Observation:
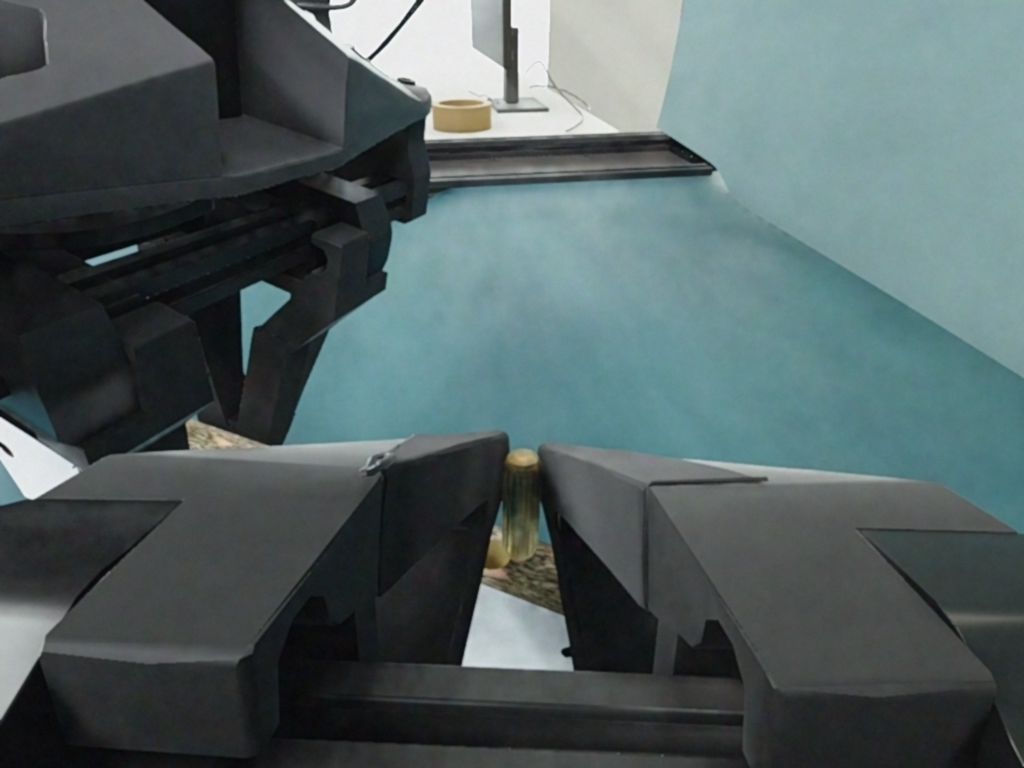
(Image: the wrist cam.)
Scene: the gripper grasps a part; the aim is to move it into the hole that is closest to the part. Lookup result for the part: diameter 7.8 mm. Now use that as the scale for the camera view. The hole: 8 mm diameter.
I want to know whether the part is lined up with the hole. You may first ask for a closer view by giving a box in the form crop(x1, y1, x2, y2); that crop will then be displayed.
crop(400, 400, 600, 600)
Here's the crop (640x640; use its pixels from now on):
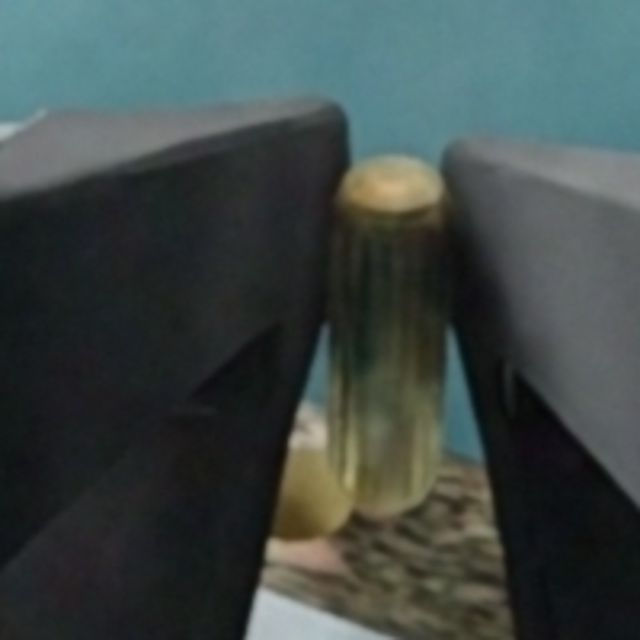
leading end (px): [382, 483]
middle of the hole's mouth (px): [294, 494]
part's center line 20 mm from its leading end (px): [391, 243]
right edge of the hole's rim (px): [353, 494]
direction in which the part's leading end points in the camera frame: [-0.02, 0.89, 0.46]
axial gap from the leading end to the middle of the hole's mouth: 1.5 mm
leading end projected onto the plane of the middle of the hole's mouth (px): [382, 498]
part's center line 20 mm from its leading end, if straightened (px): [385, 267]
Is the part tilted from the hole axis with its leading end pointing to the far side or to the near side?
near side
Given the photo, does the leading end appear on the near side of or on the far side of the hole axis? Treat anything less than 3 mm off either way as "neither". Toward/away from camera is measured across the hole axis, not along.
neither
